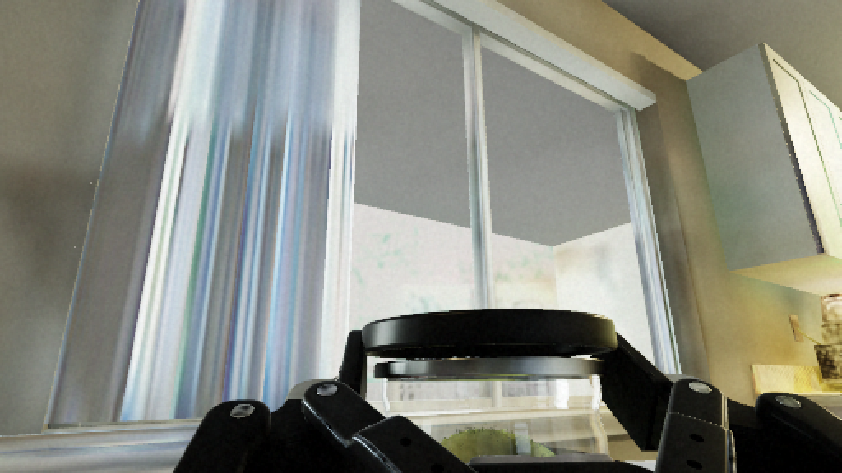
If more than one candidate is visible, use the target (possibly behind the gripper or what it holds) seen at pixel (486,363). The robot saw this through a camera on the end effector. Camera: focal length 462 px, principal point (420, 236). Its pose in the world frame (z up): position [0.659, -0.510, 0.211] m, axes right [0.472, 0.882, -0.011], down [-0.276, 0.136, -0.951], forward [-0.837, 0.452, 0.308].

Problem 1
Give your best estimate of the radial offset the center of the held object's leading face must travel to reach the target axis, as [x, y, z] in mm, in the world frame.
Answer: [-4.2, 3.1, 0.0]
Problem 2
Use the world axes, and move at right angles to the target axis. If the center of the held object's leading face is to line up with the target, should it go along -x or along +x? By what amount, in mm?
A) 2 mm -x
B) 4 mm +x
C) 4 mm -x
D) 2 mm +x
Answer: C
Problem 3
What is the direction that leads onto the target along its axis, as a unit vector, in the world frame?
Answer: [0.00, 0.00, -1.00]
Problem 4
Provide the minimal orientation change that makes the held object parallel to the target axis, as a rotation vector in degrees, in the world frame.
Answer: [0, 0, 0]
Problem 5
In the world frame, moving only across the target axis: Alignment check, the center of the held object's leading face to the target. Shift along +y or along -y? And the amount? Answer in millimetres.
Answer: +y, 3 mm
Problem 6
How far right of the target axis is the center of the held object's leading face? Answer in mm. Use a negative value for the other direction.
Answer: 0
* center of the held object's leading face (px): (485, 354)
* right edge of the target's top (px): (603, 361)
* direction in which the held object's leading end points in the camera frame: [0.01, 0.95, -0.31]
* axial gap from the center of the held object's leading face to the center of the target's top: 3 mm
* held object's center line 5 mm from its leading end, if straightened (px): (484, 338)
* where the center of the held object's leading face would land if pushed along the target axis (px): (485, 362)
